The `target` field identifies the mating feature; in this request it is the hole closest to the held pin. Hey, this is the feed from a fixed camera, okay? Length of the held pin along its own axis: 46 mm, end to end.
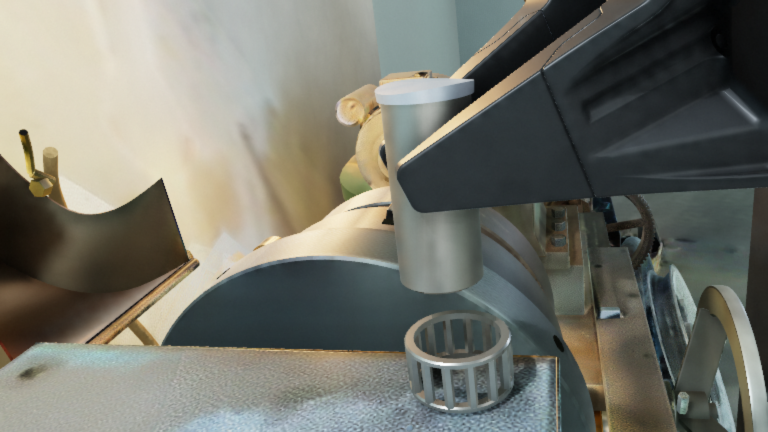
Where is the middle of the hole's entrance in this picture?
(456, 334)

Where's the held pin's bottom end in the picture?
(441, 277)

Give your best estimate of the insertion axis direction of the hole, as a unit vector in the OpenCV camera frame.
[0.12, 0.94, 0.33]

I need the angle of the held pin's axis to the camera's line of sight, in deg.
66

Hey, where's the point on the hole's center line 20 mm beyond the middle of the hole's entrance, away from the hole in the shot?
(449, 255)

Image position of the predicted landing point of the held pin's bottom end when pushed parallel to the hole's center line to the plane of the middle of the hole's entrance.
(446, 319)

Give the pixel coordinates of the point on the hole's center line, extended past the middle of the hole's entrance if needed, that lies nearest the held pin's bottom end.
(452, 290)

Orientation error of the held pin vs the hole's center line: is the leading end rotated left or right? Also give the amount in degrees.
0 degrees

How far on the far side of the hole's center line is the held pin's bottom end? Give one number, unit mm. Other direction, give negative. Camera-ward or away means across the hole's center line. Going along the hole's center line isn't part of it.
7

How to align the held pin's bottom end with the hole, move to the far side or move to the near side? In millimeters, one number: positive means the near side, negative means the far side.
7

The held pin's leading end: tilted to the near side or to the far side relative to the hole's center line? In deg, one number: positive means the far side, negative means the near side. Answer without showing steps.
-1

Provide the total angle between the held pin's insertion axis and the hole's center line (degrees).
1
